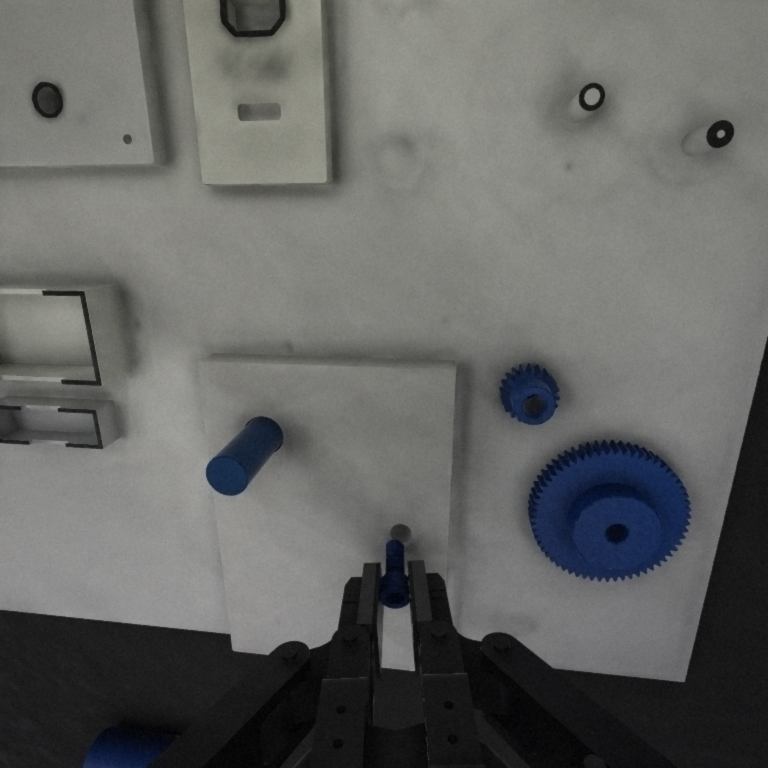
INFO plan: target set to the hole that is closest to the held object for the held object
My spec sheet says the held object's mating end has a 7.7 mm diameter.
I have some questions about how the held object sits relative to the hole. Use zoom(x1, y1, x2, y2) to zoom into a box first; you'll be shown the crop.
zoom(330, 470, 460, 600)
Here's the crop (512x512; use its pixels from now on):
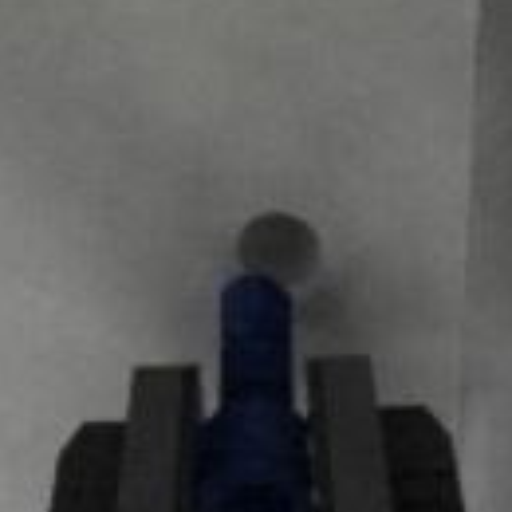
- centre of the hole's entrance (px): (279, 251)
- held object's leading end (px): (255, 298)
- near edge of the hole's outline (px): (285, 215)
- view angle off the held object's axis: 46 deg
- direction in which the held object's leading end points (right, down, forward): [0.02, -0.47, 0.88]
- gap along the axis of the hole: 1.3 mm
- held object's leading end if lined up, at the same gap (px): (278, 258)
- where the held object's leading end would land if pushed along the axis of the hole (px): (257, 291)

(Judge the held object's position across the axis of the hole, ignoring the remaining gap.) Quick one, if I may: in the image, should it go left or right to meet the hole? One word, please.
right

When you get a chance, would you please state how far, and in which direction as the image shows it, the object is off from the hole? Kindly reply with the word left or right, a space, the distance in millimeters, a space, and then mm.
left 1.6 mm

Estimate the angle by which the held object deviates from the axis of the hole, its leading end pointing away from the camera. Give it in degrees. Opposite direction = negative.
-9

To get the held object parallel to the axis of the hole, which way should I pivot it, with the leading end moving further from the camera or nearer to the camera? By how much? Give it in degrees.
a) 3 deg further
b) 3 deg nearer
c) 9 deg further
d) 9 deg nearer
c

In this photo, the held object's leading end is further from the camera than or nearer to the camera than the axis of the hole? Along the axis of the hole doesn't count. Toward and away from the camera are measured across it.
further

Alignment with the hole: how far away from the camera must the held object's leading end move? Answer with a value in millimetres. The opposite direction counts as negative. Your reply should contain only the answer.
-5.6

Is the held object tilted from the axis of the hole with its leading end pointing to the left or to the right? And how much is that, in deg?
8 deg left

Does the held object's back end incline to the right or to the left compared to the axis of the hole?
right
